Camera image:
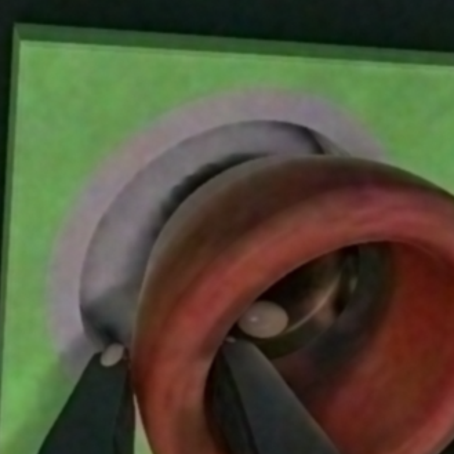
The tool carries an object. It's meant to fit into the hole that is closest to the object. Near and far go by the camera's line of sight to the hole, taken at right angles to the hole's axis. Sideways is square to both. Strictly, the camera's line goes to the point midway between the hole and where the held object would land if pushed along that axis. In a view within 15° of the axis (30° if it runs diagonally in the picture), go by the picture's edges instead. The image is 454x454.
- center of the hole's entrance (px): (240, 274)
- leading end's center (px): (261, 265)
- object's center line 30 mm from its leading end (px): (341, 368)
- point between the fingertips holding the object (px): (168, 346)
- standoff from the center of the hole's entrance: 2 mm
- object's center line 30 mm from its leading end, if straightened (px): (343, 361)
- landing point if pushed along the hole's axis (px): (256, 259)
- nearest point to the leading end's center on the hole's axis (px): (244, 280)
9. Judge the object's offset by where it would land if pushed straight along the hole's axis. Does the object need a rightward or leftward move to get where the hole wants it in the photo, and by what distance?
Leftward, 5 mm
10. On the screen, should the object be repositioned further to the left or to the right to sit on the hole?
It should be repositioned further to the left.
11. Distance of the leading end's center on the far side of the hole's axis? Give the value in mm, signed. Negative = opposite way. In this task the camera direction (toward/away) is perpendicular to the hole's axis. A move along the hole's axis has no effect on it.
0
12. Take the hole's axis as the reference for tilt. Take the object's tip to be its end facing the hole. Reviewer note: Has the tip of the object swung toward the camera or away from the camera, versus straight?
The tip has swung 2° toward the camera.
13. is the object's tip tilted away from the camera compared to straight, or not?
no
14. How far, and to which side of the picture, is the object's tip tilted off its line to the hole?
2° to the right
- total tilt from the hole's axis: 3 degrees
